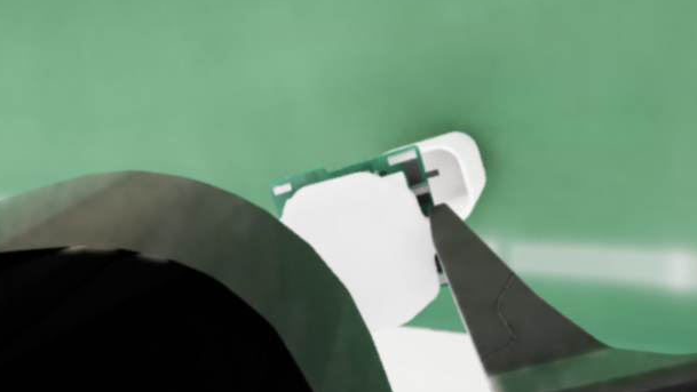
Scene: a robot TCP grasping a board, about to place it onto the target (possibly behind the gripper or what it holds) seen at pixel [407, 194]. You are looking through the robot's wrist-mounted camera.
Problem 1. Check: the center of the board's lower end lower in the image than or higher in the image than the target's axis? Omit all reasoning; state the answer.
Higher
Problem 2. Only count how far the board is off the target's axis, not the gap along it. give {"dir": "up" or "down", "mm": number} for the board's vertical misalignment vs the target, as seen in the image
{"dir": "up", "mm": 2.1}
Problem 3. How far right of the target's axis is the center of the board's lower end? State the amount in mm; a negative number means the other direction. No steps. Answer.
3.3
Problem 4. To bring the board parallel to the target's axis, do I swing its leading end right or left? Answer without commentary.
Right
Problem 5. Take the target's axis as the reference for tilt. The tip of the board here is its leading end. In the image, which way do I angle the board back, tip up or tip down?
Tip down
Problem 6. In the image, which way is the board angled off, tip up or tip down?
Tip up
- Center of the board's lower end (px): (364, 237)
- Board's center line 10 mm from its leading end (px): (362, 255)
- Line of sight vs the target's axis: 17°
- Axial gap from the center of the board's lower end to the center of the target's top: 60.8 mm
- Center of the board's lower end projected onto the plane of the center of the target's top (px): (416, 189)
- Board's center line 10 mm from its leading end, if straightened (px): (352, 250)
